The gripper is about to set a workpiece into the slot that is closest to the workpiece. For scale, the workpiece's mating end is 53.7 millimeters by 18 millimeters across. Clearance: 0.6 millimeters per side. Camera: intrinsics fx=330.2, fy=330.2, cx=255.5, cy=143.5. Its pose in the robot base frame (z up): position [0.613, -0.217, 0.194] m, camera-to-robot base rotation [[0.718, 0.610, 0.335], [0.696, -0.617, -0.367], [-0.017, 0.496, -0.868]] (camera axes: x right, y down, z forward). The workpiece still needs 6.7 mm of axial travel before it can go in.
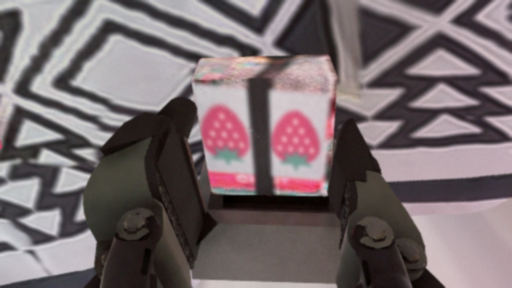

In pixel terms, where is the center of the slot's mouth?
(278, 195)
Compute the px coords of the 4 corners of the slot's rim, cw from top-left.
(222, 182), (331, 185), (339, 211), (218, 207)
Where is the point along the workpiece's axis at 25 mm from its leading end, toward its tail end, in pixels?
(271, 139)
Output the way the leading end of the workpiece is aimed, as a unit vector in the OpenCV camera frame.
[-0.01, 0.79, 0.62]
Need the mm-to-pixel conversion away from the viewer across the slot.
1.3
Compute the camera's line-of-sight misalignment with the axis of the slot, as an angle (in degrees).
52
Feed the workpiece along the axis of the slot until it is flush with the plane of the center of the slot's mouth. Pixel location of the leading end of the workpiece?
(269, 193)
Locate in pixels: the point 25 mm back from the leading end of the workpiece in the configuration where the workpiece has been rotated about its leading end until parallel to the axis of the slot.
(272, 135)
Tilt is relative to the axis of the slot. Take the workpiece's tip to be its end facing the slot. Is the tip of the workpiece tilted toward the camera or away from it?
away
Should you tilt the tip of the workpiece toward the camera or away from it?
toward
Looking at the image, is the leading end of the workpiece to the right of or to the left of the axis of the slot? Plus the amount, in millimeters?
4.2 mm left
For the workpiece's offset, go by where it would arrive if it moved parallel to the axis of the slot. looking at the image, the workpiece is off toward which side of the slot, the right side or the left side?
the left side
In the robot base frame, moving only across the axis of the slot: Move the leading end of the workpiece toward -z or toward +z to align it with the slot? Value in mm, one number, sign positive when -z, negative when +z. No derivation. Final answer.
-1.9
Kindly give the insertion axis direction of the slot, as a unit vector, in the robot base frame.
[0.68, -0.74, 0.00]
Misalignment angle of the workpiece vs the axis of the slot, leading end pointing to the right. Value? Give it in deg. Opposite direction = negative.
0
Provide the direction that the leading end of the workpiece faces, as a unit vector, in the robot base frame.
[0.68, -0.72, -0.14]
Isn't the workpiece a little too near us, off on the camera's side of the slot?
No
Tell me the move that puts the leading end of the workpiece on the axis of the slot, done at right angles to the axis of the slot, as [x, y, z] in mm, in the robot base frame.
[3.0, 2.7, 1.9]
